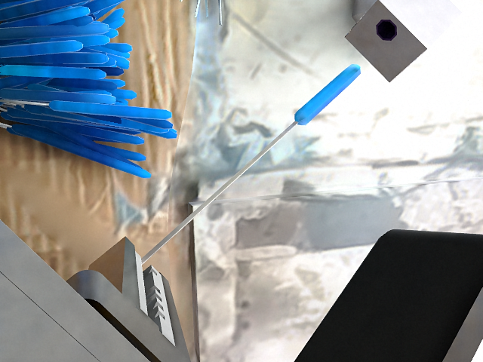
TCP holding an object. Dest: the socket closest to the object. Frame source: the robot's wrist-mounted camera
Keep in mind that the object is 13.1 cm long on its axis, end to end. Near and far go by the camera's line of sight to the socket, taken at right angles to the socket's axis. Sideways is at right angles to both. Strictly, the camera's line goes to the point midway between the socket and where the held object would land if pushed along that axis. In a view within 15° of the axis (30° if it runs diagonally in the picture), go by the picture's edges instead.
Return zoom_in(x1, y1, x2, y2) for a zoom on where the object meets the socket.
zoom_in(310, 0, 420, 110)
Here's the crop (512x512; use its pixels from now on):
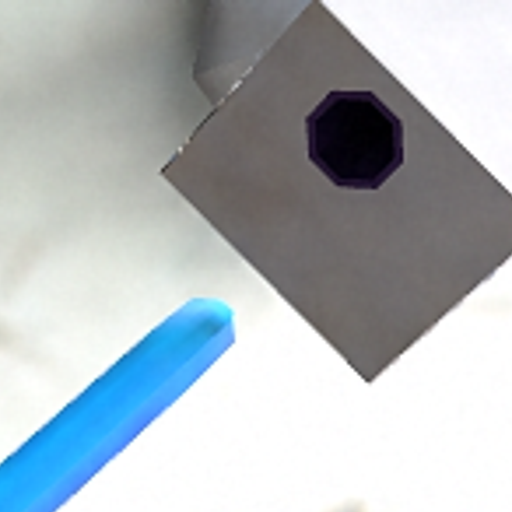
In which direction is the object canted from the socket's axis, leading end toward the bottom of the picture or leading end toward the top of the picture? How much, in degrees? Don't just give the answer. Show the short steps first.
Leading end at (219,315)
30 mm back along its center line: (39,477)
If it were straight, that would be at (41,481)
The difference has a component of 4.5 px toward the top of the picture
At about 12.49 px/mm, that's 4.5 / 12.49 = 0.4 mm
Its rear end leans asin(0.4 / 30) = 1° that way, so its leading end points toward the bottom of the picture
So: Down, 1 deg
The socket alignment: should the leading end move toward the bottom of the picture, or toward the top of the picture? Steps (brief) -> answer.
Leading end at (219,315), socket at (354,140)
Gap along the axis ≈ 31.2 mm
Pushed straight in, it lands at (375,169)
Its miss has a component of 35.9 px toward the bottom of the picture
Scale that way ≈ 10.55 px/mm
Offset = 35.9 / 10.55 = 3.4 mm
So: Up
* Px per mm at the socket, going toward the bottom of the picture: 10.6
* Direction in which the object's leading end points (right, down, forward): [0.61, -0.56, 0.56]
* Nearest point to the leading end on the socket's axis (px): (195,284)
